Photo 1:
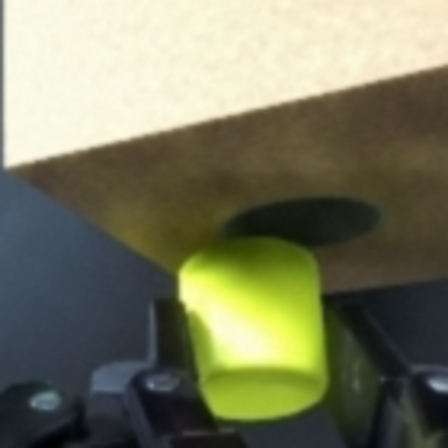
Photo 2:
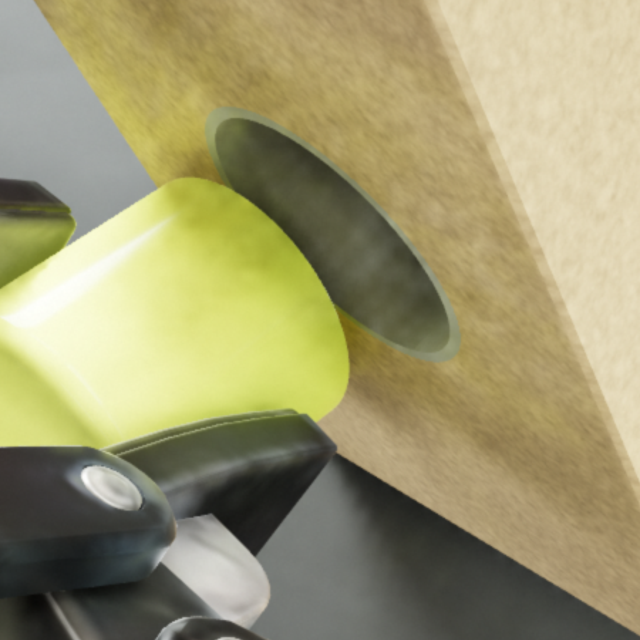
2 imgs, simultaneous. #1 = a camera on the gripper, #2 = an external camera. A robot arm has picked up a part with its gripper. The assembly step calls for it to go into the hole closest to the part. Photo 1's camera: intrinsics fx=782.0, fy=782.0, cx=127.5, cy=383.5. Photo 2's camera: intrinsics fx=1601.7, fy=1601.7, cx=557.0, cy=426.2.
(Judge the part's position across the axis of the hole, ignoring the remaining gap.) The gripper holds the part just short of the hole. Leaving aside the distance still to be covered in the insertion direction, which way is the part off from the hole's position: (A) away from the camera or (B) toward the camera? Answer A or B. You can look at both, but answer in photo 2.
A
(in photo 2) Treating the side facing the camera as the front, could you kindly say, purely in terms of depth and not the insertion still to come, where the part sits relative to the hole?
Behind it
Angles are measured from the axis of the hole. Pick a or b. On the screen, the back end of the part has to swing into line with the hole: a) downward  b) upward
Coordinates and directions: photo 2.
a
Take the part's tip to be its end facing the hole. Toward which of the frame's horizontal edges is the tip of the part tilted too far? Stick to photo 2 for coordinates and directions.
Toward the bottom edge
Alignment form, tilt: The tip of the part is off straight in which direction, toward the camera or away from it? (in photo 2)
The tip is off straight by 15° away from the camera.
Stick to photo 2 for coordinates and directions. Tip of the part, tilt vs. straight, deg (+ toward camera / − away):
-15°
